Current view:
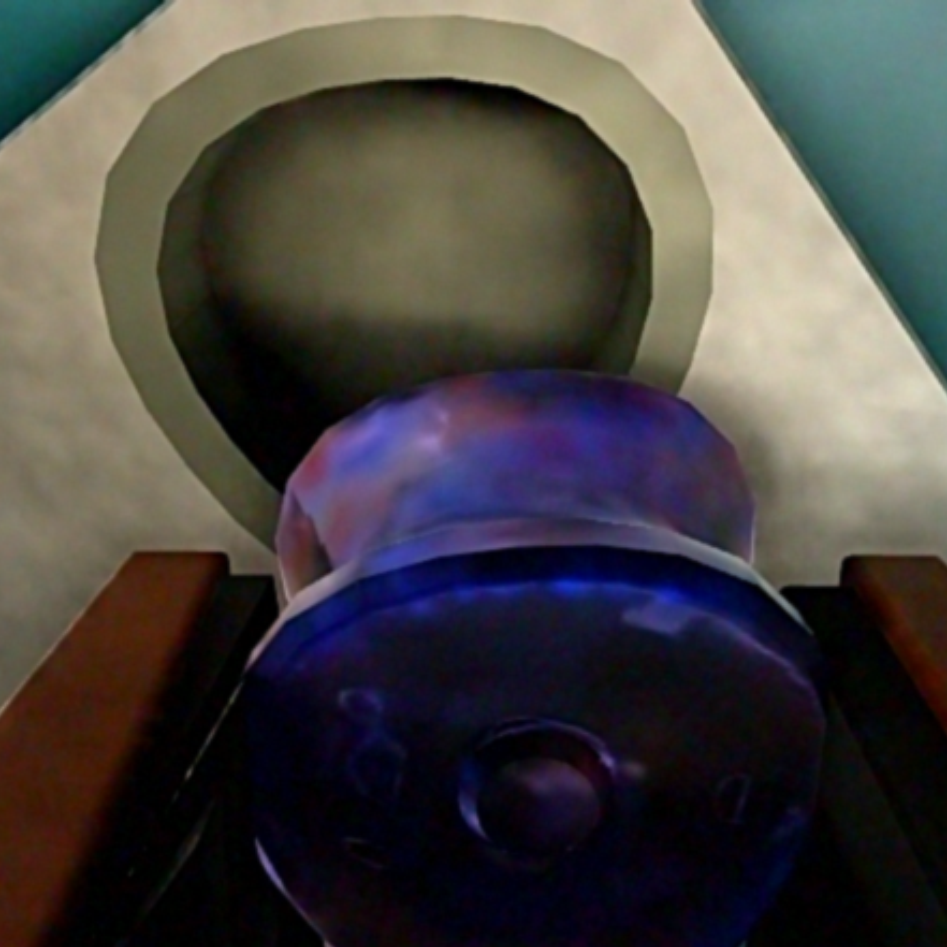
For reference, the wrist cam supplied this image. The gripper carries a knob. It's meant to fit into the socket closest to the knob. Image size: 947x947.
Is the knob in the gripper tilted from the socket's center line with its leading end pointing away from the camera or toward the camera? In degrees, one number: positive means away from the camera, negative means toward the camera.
-4
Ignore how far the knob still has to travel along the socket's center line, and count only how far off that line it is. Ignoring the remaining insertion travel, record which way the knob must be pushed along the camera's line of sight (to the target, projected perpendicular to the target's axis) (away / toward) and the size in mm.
Toward, 11.4 mm
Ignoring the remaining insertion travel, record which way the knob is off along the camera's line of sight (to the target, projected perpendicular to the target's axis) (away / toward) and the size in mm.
Away, 11.4 mm
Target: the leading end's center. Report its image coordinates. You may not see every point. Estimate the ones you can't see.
[517, 568]
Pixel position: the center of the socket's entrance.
[408, 316]
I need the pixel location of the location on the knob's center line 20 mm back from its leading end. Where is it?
[536, 797]
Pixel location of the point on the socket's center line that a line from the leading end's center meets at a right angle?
[401, 342]
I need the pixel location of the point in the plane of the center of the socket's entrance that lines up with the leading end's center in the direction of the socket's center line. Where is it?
[515, 526]
